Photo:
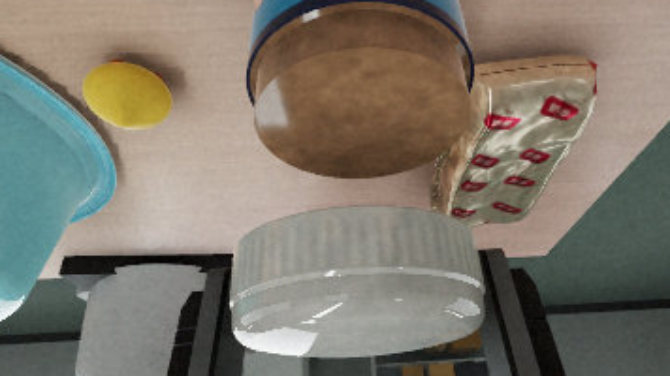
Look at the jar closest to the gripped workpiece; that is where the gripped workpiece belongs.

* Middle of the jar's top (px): (362, 127)
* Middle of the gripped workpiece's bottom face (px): (355, 253)
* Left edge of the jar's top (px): (255, 132)
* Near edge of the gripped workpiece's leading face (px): (350, 204)
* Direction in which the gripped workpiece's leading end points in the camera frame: [-0.06, -0.87, 0.49]
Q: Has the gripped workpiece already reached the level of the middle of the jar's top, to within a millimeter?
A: No
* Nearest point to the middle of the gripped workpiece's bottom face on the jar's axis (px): (369, 224)
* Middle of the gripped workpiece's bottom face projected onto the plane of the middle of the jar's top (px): (351, 166)
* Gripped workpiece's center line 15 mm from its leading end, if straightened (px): (357, 305)
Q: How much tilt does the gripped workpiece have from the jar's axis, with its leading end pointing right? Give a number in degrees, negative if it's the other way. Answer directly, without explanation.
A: -0.6
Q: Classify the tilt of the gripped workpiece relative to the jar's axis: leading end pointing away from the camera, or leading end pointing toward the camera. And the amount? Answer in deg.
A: 0.9° toward
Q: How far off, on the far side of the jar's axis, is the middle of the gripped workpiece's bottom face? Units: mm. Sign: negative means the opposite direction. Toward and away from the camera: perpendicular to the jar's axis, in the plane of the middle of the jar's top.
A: 22
